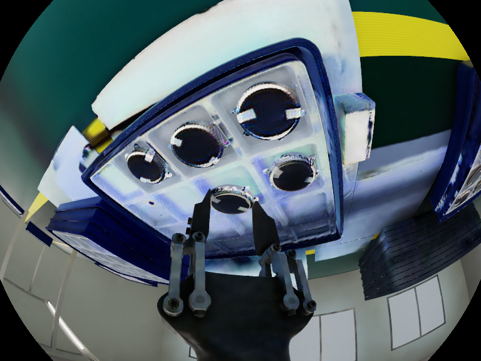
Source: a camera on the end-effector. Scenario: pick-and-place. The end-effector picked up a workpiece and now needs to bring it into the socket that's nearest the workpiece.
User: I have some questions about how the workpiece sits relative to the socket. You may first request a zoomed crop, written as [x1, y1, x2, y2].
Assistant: [160, 120, 310, 270]
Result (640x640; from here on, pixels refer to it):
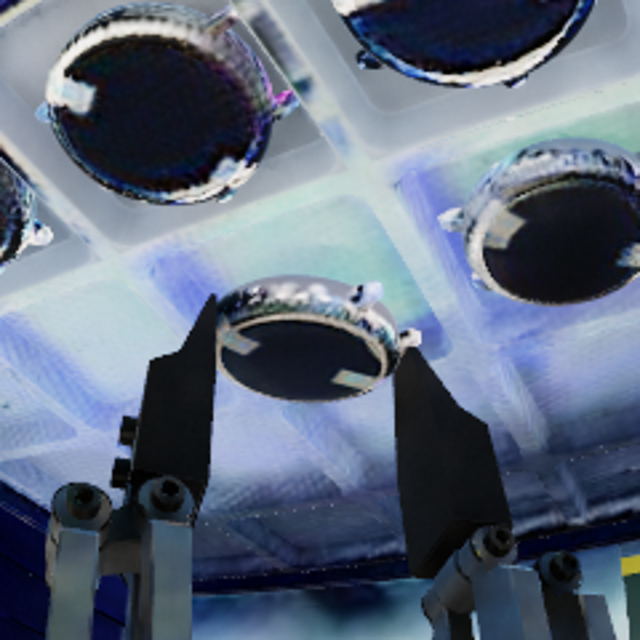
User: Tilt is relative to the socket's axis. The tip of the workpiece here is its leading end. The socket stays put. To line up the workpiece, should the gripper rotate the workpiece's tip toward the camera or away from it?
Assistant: Rotate the tip 5° away from the camera.
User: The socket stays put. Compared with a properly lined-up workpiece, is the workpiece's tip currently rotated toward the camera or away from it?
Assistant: The tip is rotated 5° toward the camera.
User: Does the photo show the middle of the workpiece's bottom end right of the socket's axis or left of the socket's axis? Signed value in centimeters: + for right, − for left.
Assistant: 0.04
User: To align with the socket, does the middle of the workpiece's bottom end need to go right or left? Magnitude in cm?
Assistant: 0.04 cm left
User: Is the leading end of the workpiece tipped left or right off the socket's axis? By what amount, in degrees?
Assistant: 1° left
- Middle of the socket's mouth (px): (303, 313)
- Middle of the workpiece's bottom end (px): (304, 321)
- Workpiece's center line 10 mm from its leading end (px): (301, 357)
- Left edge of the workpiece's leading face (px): (218, 312)
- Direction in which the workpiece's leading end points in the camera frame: [0.04, -0.79, 0.61]
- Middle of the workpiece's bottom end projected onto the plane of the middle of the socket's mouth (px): (305, 313)
